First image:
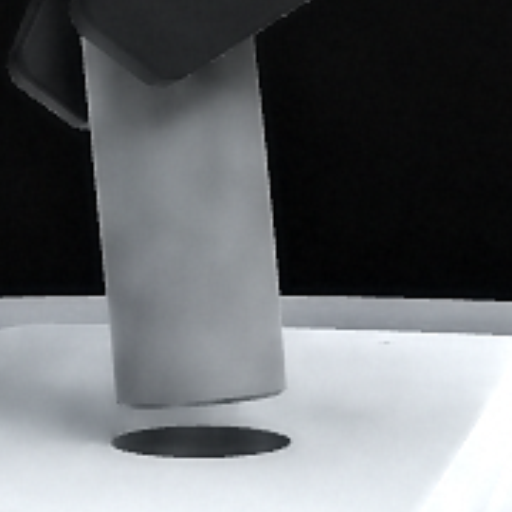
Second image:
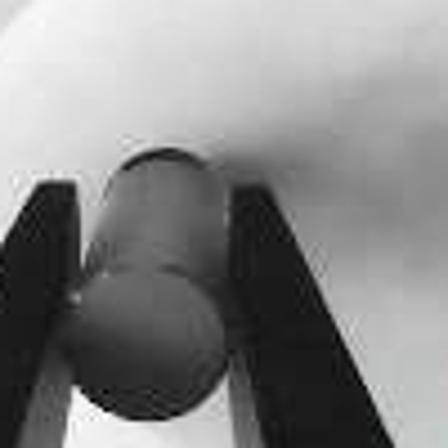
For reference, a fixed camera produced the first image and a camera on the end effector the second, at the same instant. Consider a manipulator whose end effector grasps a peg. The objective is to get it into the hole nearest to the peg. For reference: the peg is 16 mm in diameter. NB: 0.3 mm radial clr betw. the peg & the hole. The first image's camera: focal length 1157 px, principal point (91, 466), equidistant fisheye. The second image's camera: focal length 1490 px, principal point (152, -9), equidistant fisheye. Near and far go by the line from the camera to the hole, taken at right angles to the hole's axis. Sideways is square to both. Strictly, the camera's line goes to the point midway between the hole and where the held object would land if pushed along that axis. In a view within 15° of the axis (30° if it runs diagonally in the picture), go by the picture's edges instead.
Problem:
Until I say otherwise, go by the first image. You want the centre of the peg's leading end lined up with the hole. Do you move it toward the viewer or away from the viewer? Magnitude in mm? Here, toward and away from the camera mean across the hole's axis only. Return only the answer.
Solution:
0 mm

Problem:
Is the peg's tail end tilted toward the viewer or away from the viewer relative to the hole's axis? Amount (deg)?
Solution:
away, 3 degrees

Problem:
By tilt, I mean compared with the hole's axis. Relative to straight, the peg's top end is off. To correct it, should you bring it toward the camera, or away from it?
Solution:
toward
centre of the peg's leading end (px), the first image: (201, 398)
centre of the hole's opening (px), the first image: (200, 439)
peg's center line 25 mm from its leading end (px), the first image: (177, 133)
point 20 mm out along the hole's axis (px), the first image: (197, 226)
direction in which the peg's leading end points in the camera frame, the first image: [0.09, 0.99, 0.14]
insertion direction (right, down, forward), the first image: [0.03, 0.98, 0.20]
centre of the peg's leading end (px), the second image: (163, 221)
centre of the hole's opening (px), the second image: (168, 212)
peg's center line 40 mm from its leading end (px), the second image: (149, 316)
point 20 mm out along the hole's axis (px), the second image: (147, 259)
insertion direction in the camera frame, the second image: [0.13, -0.12, 0.98]
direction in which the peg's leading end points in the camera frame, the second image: [0.04, -0.08, 1.00]
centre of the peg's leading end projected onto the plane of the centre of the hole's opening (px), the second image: (167, 213)
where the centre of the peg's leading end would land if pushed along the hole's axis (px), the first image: (202, 439)

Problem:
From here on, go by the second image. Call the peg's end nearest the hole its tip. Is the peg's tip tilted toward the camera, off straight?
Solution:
No.

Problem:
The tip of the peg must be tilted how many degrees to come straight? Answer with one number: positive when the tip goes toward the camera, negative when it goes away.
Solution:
+4°
